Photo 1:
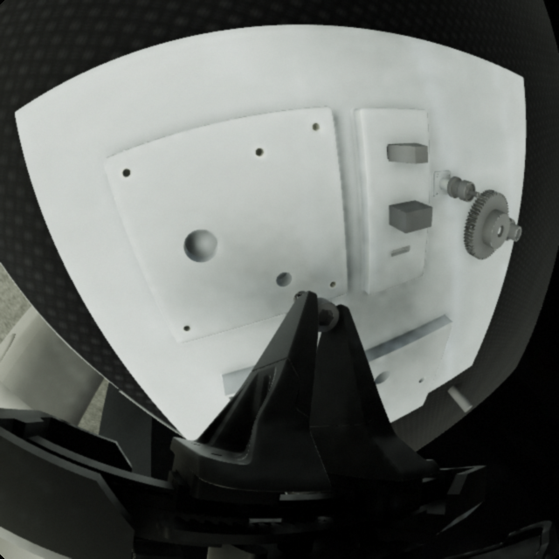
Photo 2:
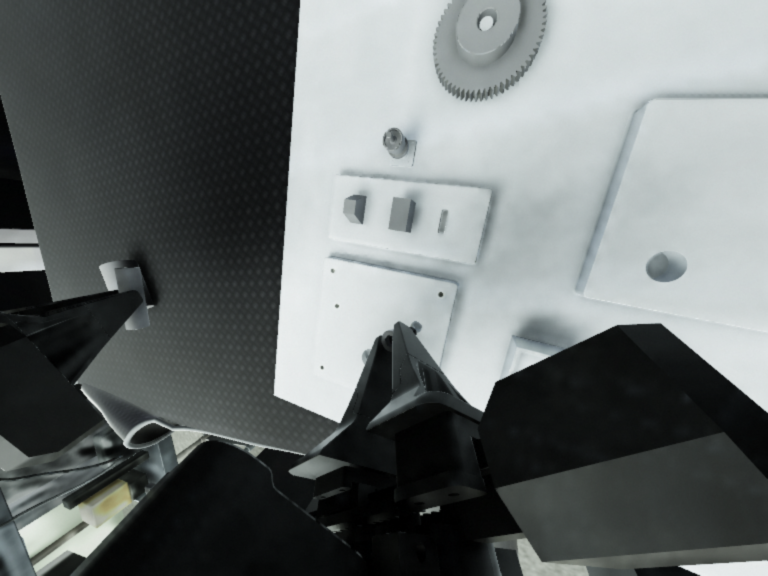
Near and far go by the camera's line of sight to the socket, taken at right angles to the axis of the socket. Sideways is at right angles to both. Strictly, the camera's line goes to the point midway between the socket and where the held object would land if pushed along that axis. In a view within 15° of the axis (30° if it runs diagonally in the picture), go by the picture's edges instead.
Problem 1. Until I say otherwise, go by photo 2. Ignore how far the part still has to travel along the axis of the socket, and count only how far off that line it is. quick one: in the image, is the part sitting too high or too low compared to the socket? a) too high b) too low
a
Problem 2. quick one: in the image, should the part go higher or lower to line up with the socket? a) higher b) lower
b
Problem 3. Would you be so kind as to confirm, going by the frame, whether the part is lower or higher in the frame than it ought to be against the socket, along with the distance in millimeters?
Higher, 2.6 mm
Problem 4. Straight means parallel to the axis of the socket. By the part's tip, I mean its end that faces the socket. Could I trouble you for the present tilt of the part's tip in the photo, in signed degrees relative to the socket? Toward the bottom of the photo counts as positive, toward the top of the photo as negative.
+6°
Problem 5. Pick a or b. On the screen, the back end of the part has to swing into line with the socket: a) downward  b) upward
a
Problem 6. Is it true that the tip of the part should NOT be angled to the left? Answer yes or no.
no
